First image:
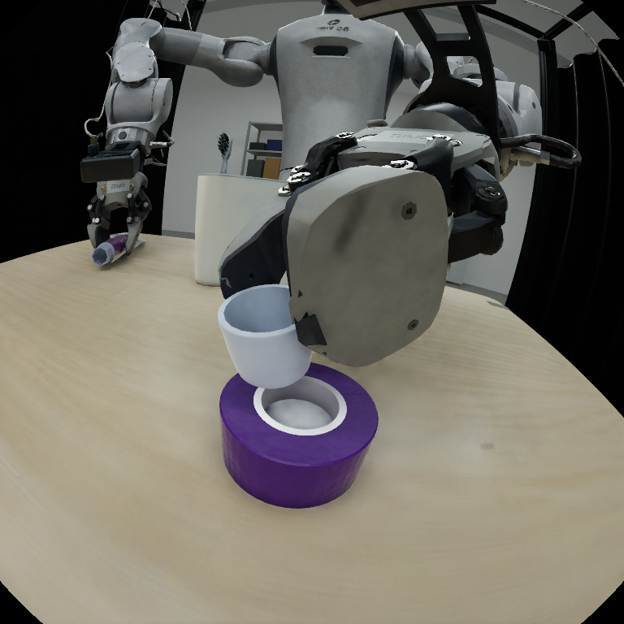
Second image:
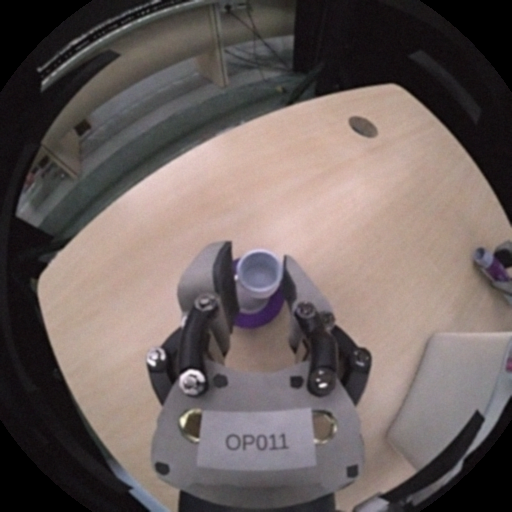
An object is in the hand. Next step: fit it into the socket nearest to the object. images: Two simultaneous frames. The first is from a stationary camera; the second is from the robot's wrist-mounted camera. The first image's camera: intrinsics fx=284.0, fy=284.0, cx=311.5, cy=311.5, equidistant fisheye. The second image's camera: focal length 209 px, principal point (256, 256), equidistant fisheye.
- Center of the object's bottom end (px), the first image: (273, 363)
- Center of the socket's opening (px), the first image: (300, 401)
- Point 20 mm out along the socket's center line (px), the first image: (308, 354)
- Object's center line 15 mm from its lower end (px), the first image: (268, 328)
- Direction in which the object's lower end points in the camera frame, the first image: [0.02, 0.84, 0.54]
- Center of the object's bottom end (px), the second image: (260, 282)
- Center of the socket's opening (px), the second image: (248, 292)
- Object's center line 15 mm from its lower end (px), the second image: (260, 274)
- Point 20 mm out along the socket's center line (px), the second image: (247, 290)
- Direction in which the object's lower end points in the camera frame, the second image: [0.03, 0.47, 0.88]
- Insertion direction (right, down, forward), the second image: [0.03, 0.23, 0.97]
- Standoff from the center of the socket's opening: 13.6 mm
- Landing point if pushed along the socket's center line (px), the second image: (260, 284)
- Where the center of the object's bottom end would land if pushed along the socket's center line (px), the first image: (270, 394)
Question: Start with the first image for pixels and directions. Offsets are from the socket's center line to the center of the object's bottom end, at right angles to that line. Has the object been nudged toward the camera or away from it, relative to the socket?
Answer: Away from it
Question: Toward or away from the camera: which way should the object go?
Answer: Toward the camera
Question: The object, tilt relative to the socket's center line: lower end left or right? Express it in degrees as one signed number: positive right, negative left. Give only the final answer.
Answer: 10
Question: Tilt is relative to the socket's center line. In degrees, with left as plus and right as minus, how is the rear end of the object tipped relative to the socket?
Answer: +10°
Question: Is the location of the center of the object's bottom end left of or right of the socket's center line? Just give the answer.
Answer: Left
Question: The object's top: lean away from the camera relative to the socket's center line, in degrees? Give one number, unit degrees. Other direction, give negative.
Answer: -11
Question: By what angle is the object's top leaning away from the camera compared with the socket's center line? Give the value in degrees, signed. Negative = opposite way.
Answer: -11
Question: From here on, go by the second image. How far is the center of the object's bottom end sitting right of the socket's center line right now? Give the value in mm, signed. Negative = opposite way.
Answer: 9.2
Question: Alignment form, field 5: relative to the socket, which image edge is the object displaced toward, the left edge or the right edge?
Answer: Right edge
